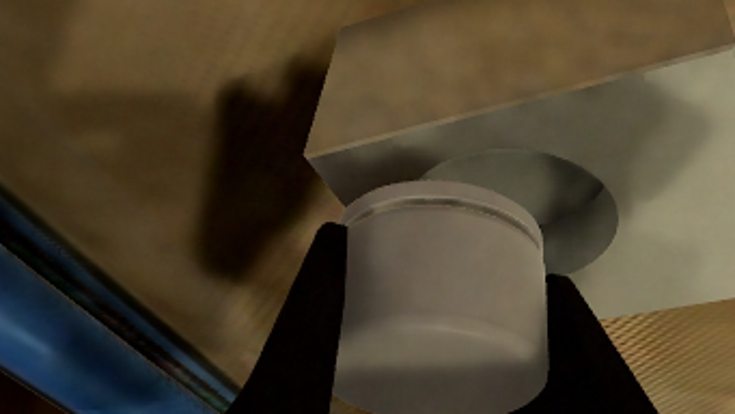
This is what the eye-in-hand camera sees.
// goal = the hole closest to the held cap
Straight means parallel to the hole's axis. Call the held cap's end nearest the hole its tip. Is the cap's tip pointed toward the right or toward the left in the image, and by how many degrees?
Toward the left, 1.8°

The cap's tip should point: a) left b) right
b

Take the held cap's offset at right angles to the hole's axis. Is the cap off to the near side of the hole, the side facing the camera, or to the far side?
near

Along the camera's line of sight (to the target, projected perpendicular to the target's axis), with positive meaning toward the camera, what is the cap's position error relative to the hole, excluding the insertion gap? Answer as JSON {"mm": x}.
{"mm": 8.0}

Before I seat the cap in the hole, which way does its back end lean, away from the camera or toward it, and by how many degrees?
Away from the camera, by 4.6 degrees.

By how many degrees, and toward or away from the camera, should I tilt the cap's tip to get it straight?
4.6 degrees, away from the camera.

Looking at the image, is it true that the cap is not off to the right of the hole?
Yes

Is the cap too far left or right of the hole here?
left
